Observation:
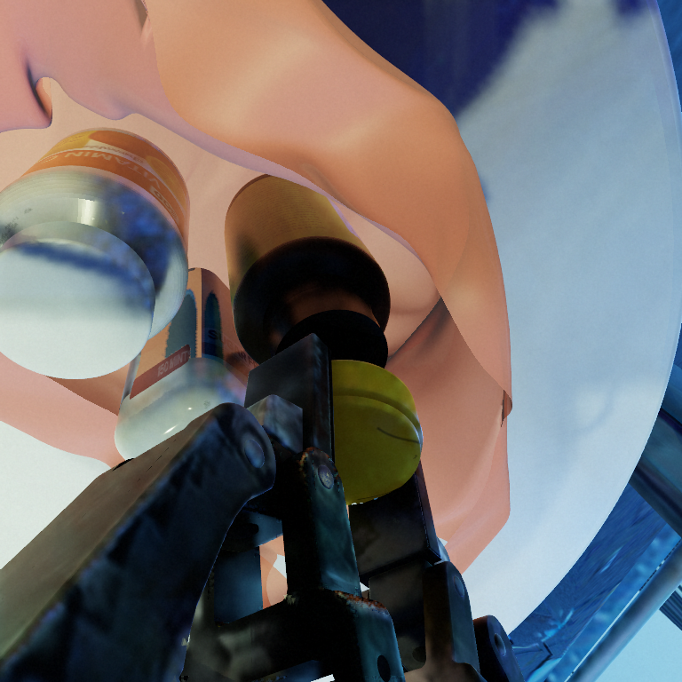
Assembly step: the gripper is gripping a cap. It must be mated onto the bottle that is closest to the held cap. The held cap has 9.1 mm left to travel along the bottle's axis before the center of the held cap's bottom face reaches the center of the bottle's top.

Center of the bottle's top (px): (332, 360)
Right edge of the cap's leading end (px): (414, 401)
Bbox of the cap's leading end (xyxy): [266, 359, 415, 463]
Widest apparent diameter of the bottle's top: 117 px
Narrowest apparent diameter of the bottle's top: 94 px
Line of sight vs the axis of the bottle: 36.7°
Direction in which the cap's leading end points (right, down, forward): [-0.03, -0.62, 0.79]
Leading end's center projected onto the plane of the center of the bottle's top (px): (333, 395)
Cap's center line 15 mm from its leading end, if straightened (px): (354, 456)
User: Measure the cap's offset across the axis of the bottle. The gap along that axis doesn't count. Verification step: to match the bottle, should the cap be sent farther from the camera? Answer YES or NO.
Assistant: NO
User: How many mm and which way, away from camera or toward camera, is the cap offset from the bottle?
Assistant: 11.7 mm away from the camera.
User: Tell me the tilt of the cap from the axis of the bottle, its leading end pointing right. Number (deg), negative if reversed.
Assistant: 12.4
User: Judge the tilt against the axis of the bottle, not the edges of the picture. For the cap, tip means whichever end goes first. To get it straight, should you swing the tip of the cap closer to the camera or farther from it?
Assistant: farther
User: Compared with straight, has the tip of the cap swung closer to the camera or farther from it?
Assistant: closer
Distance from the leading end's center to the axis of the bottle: 12.1 mm
